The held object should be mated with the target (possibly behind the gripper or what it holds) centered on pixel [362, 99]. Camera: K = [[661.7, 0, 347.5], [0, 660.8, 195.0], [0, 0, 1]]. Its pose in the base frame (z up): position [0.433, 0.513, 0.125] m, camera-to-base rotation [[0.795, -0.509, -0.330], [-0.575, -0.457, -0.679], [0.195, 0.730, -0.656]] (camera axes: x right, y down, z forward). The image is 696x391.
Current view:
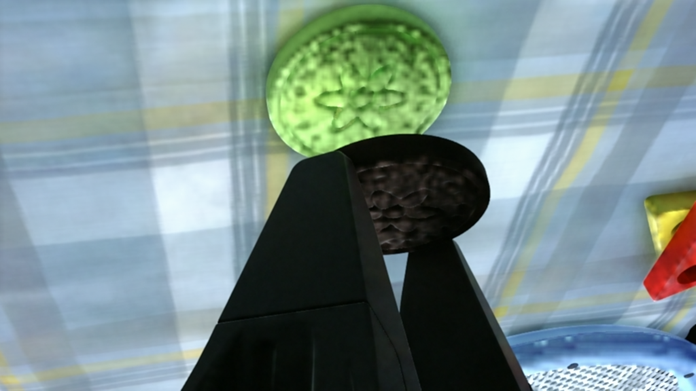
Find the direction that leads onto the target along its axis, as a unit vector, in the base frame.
[0.00, 0.00, -1.00]
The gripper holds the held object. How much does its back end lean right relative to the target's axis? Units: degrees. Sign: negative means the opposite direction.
-7
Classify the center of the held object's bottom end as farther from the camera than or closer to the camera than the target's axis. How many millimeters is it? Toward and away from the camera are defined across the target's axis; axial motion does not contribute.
4 mm farther
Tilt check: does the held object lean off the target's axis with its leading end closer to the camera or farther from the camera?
Closer
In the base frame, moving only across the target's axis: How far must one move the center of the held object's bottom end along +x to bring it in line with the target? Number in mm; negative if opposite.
1
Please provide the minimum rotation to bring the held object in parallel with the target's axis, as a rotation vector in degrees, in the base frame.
[-7, 11, 0]
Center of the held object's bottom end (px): (391, 188)
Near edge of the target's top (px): (337, 24)
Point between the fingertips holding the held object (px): (392, 205)
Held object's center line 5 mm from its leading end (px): (395, 209)
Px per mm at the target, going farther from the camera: 3.2
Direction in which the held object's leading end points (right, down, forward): [-0.12, -0.86, 0.49]
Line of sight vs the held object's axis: 60 deg
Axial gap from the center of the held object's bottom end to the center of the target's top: 26 mm
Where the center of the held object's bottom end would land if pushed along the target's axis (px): (365, 111)
